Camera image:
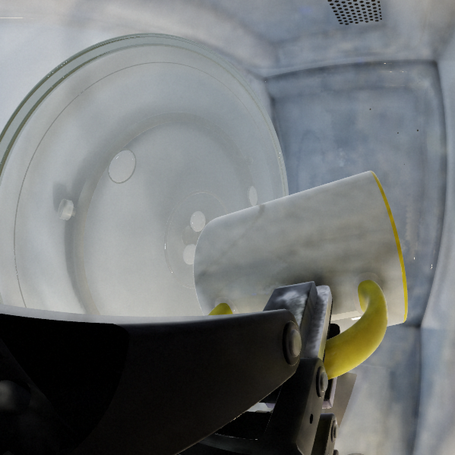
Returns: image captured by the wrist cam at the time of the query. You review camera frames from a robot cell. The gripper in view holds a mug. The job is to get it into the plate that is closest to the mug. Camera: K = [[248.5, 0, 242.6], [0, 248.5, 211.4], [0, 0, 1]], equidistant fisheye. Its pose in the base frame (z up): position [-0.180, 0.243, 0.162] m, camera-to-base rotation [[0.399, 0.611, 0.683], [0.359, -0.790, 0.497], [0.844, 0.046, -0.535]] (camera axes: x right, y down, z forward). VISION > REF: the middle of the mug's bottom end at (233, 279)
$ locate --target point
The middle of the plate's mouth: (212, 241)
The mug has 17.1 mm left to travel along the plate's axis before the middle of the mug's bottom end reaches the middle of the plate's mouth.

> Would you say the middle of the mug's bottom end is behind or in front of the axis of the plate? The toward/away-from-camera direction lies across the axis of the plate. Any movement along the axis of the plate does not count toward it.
Behind
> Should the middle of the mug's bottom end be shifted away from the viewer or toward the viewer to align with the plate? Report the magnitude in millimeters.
Toward, 6.8 mm
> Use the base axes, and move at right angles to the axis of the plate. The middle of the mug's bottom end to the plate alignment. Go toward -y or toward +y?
+y
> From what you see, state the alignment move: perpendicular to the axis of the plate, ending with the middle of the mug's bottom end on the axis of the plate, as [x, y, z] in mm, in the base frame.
[-14.2, 17.1, 0.0]
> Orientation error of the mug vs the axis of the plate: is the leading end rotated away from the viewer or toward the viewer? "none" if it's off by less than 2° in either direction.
none
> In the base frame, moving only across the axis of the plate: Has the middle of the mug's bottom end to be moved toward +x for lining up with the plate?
No
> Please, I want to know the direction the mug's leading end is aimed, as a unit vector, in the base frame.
[0.11, -0.30, -0.95]
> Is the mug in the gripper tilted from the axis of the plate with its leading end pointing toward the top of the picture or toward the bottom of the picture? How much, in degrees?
Down, 19°
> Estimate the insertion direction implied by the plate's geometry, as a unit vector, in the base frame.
[0.00, 0.00, -1.00]
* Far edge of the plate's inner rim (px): (282, 261)
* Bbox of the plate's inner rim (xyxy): [1, 48, 285, 414]
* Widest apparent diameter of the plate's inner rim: 369 px
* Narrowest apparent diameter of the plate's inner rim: 282 px
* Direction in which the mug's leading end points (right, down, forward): [-0.86, 0.26, 0.43]
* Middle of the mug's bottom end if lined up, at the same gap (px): (233, 245)
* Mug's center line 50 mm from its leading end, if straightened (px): (308, 294)
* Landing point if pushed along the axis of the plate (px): (212, 274)
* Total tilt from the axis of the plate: 19°
